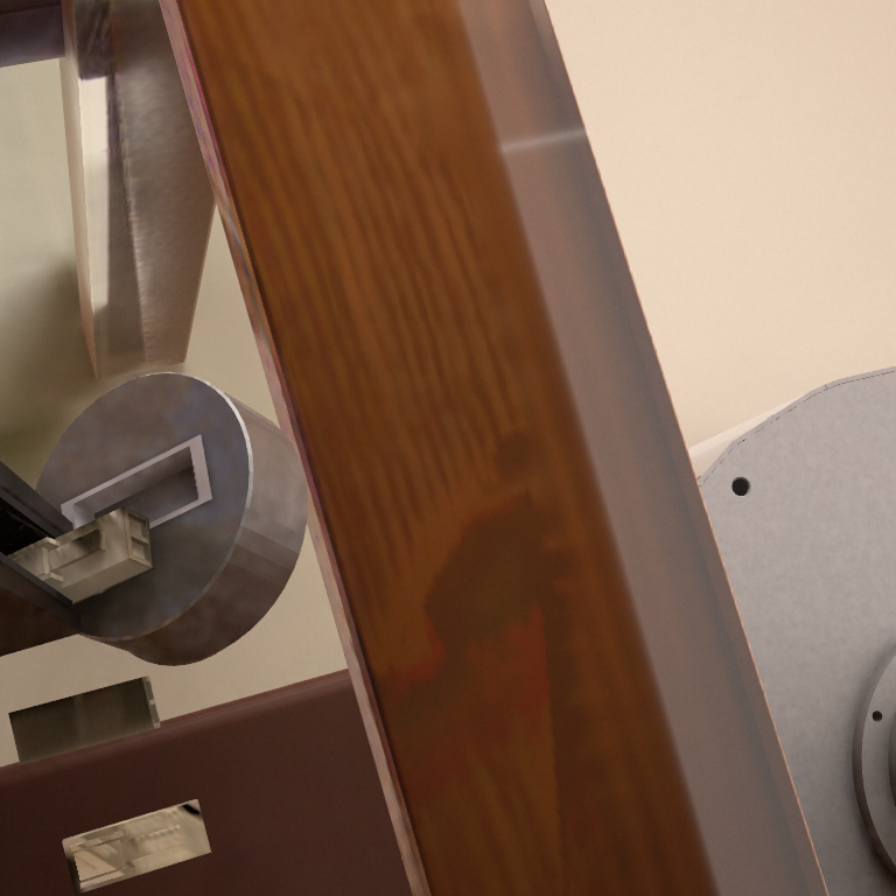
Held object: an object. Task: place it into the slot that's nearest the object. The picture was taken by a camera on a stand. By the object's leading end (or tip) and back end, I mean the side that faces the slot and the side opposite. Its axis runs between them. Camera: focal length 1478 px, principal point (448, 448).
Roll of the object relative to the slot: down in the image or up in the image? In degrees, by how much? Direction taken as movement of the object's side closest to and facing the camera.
1° down

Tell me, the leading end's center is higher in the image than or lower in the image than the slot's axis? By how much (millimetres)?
15 mm lower

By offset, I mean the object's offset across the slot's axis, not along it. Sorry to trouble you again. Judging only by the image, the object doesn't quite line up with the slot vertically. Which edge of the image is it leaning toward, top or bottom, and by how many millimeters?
Bottom, 15 mm
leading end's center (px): (93, 569)
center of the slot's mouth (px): (134, 501)
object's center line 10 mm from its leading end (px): (58, 555)
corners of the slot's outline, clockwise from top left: (72, 504), (189, 445), (198, 499), (79, 557)
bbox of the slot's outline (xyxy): [72, 445, 198, 557]
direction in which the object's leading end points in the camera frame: [0.46, 0.34, 0.82]
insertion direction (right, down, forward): [0.46, 0.33, 0.83]
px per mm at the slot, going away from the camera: 3.8
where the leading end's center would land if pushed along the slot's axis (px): (101, 572)
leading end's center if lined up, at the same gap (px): (126, 498)
